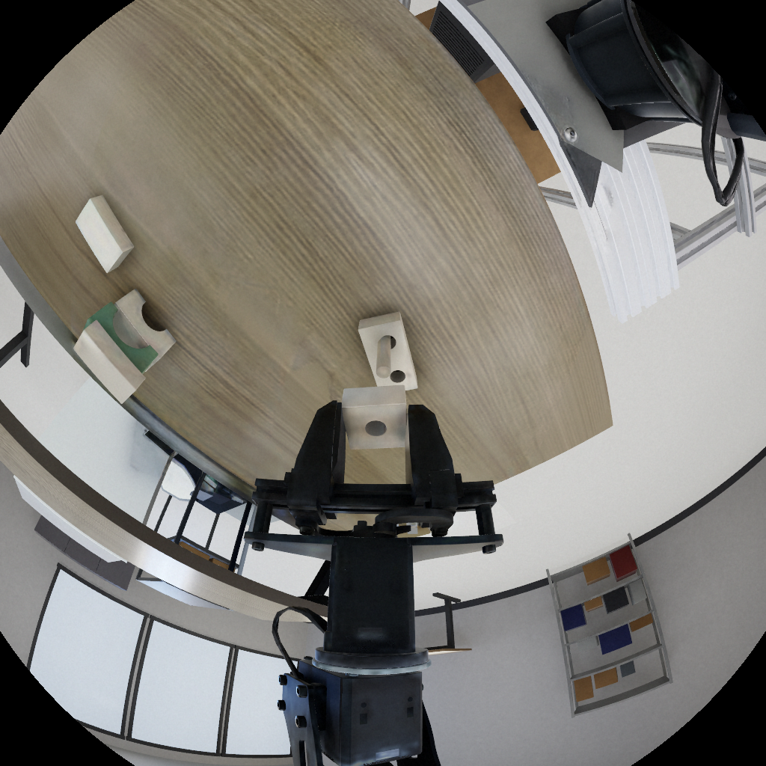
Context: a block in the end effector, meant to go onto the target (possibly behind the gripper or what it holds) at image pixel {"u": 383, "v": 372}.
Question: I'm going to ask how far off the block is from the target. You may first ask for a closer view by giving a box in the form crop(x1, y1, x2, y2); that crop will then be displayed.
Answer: crop(330, 350, 440, 460)
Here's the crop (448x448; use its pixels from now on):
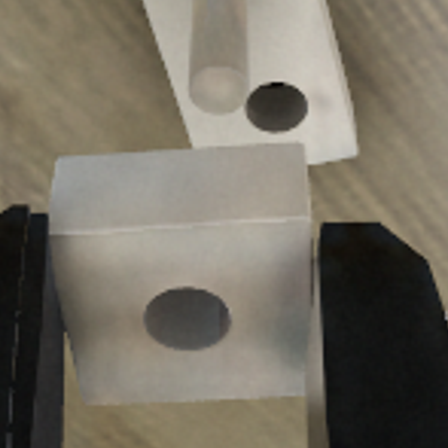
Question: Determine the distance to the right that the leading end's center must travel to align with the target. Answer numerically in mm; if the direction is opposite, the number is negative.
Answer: 3.2
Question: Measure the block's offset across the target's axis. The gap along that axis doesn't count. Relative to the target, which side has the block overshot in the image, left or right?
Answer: Left
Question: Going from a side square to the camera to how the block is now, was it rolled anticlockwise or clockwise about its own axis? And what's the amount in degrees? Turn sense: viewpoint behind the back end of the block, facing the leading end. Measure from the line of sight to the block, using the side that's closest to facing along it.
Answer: Anticlockwise, 7°
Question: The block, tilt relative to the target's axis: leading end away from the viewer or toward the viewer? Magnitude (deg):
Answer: Away, 2°
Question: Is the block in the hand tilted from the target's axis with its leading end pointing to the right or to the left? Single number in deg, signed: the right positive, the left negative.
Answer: -1
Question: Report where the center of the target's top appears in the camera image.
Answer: (218, 92)
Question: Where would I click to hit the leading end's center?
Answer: (190, 238)
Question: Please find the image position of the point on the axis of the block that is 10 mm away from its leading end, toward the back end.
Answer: (189, 292)
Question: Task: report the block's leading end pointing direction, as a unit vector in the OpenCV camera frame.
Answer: [0.00, -0.59, 0.81]
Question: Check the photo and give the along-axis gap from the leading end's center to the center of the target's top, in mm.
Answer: 32.3 mm
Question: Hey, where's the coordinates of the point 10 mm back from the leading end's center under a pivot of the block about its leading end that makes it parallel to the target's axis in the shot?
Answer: (188, 294)
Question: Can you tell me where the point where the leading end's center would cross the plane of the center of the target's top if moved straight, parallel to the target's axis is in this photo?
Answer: (196, 90)
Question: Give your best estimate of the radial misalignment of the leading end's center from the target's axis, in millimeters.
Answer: 3.2 mm
